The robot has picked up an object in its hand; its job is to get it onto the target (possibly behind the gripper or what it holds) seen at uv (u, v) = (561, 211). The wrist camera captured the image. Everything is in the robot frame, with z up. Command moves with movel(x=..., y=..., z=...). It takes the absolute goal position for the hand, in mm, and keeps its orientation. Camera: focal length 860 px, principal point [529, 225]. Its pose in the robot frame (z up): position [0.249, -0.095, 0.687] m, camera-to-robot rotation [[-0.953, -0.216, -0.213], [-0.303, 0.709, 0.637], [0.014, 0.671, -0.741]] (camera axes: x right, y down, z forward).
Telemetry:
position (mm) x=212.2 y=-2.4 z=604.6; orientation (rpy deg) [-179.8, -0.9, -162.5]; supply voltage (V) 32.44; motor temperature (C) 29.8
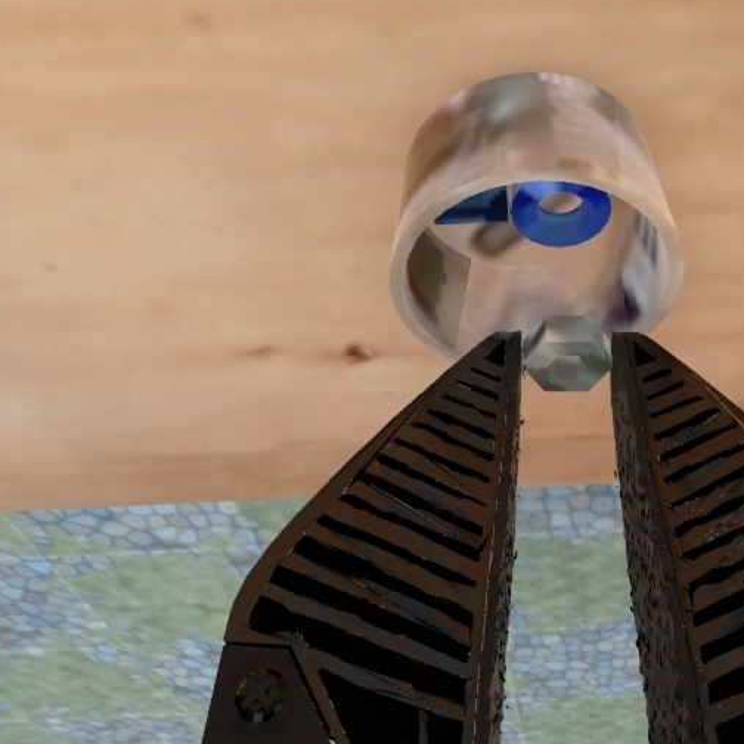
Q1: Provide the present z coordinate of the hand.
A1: 604.6 mm

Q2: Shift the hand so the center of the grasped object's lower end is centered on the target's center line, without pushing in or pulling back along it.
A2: movel(x=215.2, y=-10.8, z=604.6)
